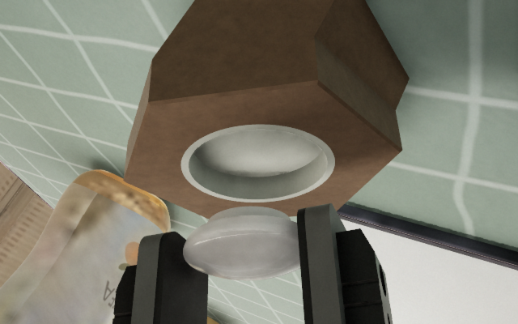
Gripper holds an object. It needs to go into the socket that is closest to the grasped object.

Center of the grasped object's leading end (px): [249, 224]
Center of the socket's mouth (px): [258, 167]
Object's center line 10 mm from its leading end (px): [250, 266]
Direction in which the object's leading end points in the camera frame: [-0.03, -0.86, 0.50]
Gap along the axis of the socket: 15.9 mm
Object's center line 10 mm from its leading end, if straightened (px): [249, 266]
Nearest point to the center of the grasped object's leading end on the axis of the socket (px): [259, 227]
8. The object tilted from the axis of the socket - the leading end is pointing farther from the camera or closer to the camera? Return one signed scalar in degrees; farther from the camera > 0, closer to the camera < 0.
-1
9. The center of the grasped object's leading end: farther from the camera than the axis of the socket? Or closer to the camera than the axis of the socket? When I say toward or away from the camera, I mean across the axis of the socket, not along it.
Closer
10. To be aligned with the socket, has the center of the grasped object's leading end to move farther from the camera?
Yes
